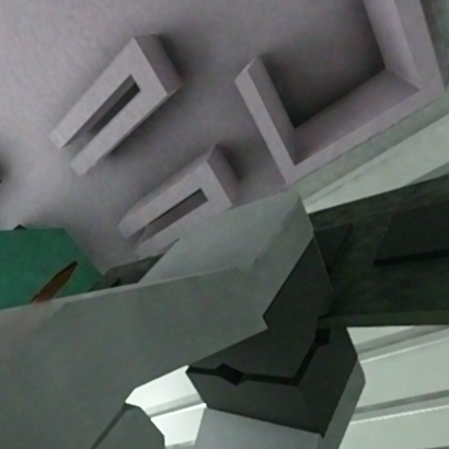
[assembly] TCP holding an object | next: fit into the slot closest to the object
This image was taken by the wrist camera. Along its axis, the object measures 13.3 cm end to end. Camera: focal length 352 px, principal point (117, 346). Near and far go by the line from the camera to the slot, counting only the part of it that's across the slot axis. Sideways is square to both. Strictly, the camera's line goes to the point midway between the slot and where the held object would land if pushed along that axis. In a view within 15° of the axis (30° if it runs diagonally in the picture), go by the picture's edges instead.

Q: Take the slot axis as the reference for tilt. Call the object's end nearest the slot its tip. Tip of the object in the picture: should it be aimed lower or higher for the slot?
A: lower

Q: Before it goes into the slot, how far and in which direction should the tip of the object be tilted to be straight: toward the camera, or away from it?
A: 3.7° toward the camera

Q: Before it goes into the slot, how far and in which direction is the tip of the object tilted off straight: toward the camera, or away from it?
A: 3.7° away from the camera

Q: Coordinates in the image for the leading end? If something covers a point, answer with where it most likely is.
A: (82, 300)

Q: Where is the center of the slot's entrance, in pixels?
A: (51, 289)

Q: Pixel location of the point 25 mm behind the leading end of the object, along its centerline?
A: (134, 290)

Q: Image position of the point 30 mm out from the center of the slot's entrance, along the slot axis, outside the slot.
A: (99, 261)

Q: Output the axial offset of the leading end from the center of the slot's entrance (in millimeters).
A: 16.9

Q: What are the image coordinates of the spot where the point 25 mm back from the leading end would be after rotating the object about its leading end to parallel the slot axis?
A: (134, 277)

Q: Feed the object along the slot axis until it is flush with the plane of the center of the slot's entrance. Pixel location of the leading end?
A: (57, 311)
